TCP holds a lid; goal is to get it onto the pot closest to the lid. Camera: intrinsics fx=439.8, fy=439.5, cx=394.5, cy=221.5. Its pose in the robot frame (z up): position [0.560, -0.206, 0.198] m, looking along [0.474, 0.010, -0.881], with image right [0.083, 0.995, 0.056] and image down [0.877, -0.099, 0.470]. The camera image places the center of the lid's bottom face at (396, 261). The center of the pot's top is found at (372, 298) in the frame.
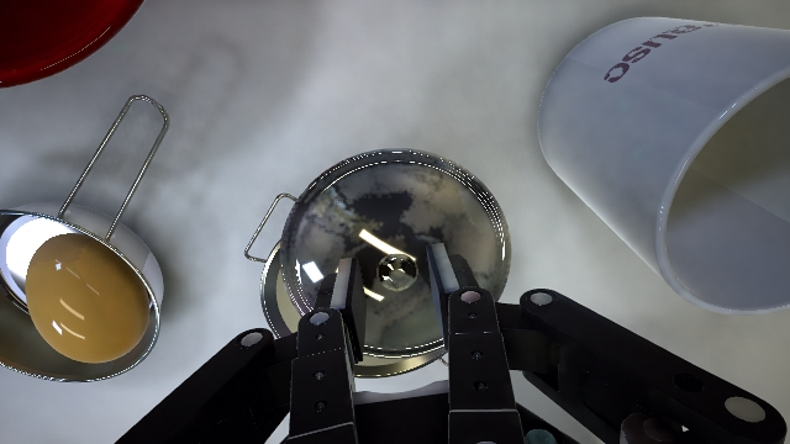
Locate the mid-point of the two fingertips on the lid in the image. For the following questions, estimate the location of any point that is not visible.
(395, 272)

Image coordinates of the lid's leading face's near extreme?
(391, 147)

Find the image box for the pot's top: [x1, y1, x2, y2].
[259, 199, 481, 377]

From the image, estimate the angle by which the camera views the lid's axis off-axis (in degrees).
25.8°

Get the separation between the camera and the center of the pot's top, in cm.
20.0 cm

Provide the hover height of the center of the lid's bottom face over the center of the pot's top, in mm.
11.0 mm

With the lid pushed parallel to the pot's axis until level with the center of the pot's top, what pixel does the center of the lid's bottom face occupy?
(394, 247)

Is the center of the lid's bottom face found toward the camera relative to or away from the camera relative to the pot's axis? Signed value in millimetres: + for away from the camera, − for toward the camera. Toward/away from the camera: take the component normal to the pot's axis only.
-26.4

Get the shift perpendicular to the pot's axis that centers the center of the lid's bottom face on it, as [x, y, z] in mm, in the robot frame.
[25.8, -12.2, 0.0]

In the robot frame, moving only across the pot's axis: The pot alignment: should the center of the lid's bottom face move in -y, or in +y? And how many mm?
-y, 12.2 mm

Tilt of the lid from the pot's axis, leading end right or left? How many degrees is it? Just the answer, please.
Right, 0.6°

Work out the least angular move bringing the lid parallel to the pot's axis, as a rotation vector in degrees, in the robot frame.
[0, 8, 0]

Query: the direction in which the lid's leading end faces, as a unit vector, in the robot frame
[0.13, 0.00, -0.99]

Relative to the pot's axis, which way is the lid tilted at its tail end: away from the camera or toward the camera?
Toward

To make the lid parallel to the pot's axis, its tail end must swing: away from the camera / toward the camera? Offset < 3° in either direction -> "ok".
Away
